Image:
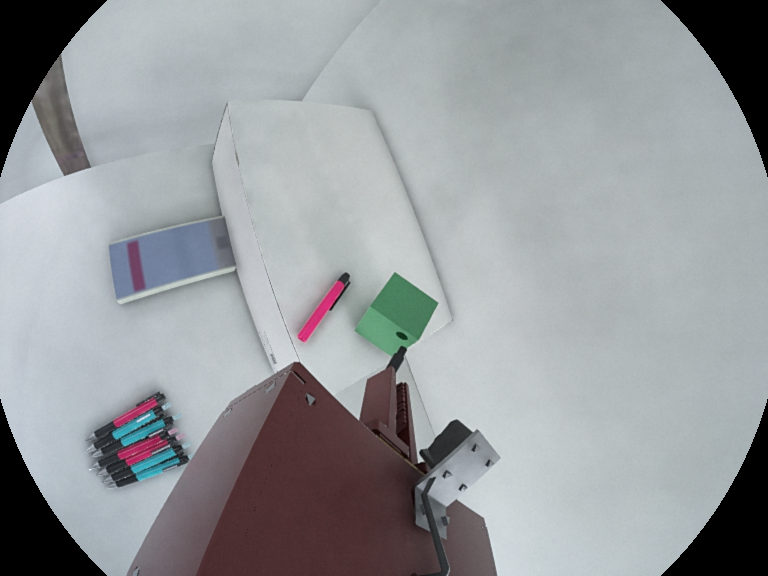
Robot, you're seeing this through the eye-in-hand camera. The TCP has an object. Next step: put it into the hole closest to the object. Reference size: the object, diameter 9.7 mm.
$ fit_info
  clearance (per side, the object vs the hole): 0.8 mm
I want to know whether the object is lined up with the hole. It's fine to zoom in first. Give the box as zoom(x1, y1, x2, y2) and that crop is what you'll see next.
zoom(350, 290, 450, 390)
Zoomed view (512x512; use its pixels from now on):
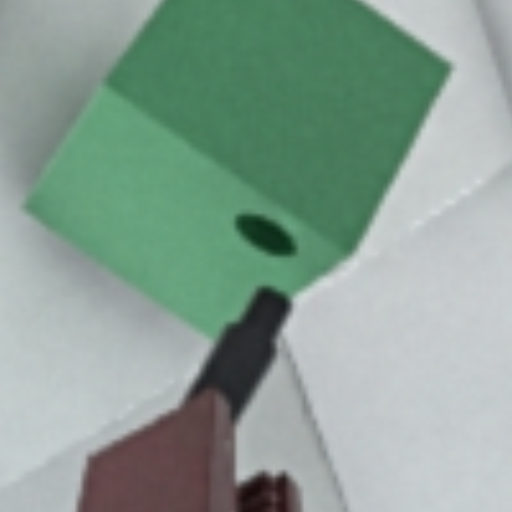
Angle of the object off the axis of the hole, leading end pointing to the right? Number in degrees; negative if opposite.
0
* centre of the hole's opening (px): (265, 235)
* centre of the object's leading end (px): (274, 300)
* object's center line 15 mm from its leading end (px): (233, 371)
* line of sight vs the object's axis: 57 degrees
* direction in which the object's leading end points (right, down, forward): [0.46, -0.60, 0.66]
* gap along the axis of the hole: 0.9 cm
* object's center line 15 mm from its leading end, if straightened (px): (230, 376)
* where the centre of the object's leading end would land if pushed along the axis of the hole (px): (299, 256)
